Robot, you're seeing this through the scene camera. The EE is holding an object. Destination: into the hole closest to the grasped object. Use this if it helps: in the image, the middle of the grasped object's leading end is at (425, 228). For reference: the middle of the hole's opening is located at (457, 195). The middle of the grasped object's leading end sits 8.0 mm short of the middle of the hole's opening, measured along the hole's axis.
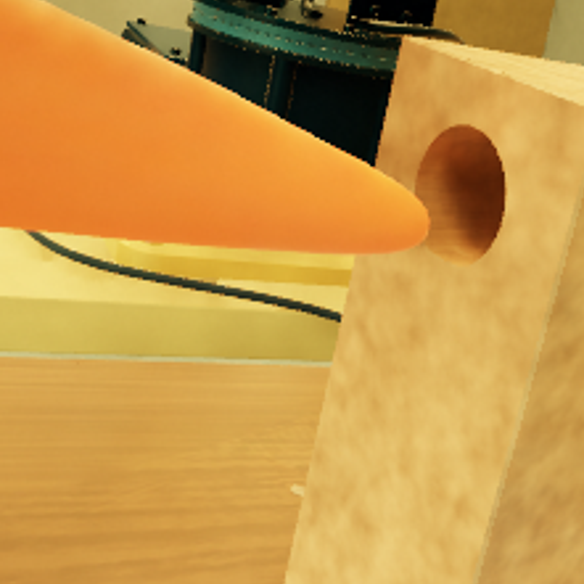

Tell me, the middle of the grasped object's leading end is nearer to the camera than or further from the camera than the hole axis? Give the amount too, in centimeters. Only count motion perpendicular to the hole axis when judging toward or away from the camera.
nearer, 0.3 cm

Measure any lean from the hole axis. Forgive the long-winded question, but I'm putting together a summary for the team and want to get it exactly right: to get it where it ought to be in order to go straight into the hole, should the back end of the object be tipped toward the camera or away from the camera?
Toward

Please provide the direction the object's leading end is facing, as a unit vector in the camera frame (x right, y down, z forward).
[0.81, 0.20, 0.55]

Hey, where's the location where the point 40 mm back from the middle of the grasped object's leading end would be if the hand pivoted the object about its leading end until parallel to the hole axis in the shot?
(118, 221)

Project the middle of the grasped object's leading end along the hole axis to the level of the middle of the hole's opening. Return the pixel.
(473, 230)

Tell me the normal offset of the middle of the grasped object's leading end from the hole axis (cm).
0.6 cm
